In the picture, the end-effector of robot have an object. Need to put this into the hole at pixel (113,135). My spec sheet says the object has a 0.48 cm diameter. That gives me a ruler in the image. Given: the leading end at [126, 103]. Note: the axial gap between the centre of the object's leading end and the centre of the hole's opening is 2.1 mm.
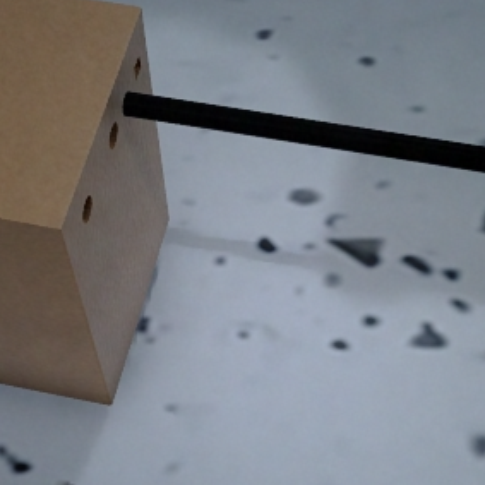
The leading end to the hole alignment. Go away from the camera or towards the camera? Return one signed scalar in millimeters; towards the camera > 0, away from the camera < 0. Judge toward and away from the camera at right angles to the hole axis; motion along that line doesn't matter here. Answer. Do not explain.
-1.9
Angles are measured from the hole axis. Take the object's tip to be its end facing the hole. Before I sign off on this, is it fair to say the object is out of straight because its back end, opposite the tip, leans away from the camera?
No
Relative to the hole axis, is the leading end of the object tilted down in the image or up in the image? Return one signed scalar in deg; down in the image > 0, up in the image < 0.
0.6
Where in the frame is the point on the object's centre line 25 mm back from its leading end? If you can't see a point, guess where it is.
[252, 123]
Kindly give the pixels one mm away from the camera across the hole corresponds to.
1.3
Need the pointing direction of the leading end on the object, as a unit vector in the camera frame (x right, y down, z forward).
[-0.97, -0.18, 0.17]
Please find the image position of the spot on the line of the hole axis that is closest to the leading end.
[124, 137]
